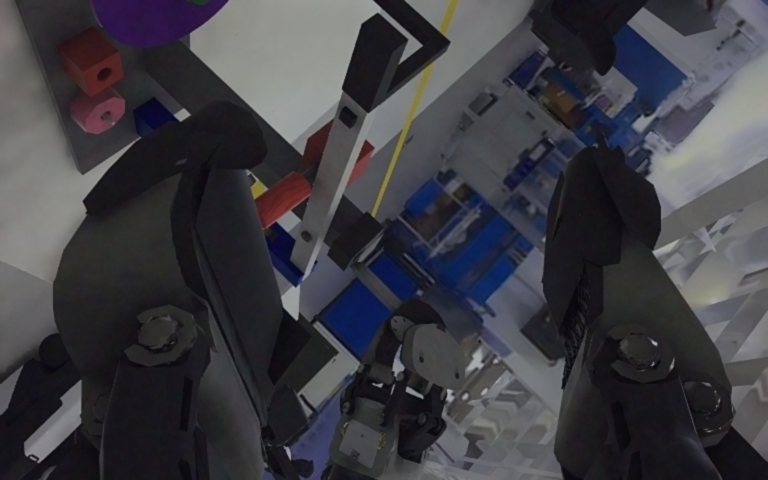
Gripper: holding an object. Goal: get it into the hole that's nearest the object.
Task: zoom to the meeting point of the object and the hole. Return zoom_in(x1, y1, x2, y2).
zoom_in(310, 200, 410, 300)
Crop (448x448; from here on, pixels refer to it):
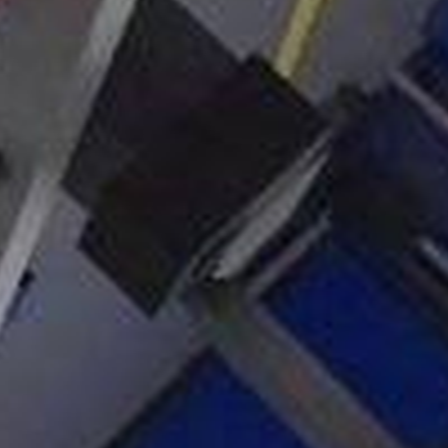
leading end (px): [199, 288]
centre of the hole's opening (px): [219, 245]
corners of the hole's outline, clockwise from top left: [204, 254], [249, 211], [234, 236], [189, 279]
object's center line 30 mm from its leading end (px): [315, 405]
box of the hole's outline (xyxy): [189, 211, 249, 279]
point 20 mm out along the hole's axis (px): [299, 321]
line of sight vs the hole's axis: 84 degrees
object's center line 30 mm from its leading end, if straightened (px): [318, 402]
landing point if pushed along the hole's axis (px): [190, 279]

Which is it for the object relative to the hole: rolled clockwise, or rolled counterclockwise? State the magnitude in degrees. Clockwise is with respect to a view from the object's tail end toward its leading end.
Hard to tell from this view: somewhere between 28 degrees clockwise and 15 degrees counterclockwise. A closer look or another angle would help.

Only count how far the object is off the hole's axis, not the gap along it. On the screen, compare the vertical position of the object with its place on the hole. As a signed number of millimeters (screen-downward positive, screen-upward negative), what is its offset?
+8.2 mm

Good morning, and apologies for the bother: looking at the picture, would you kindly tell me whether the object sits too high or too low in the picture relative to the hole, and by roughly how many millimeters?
Too low, by 8.2 mm

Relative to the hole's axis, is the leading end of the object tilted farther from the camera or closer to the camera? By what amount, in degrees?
farther, 1 degree
